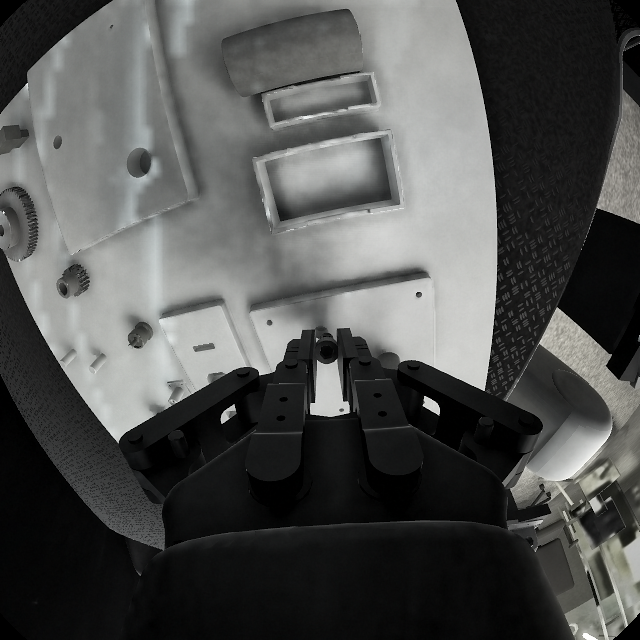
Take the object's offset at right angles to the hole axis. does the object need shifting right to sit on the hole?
no

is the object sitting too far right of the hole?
yes

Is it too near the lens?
No

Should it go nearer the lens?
Yes

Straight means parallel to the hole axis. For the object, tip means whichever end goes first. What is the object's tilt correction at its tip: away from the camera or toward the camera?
The tip needs 20° toward the camera.

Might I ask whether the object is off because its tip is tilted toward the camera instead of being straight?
No
